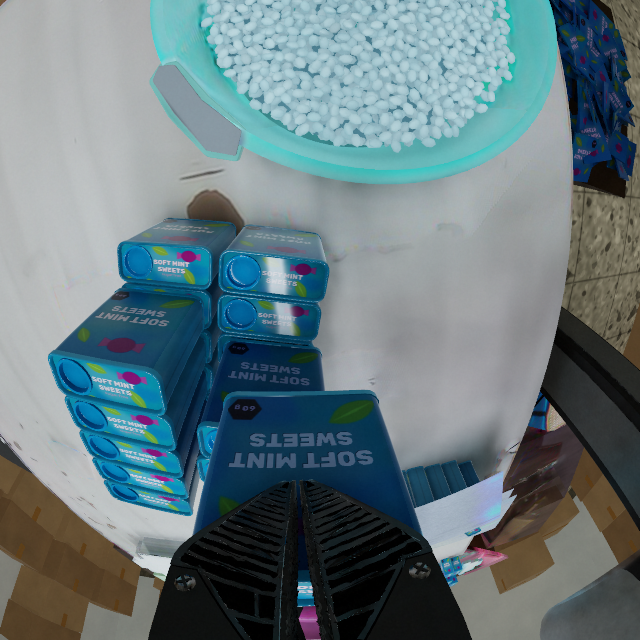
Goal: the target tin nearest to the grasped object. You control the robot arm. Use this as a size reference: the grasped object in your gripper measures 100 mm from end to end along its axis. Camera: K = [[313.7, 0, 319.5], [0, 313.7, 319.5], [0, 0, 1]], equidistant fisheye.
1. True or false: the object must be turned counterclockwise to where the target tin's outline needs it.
False
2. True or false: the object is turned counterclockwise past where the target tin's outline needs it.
True
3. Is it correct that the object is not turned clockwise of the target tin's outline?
Yes
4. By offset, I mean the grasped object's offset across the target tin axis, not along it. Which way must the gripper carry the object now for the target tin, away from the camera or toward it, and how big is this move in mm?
Toward the camera, 6.1 mm.
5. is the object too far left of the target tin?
no
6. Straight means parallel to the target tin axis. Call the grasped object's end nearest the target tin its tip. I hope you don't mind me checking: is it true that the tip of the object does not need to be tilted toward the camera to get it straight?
No
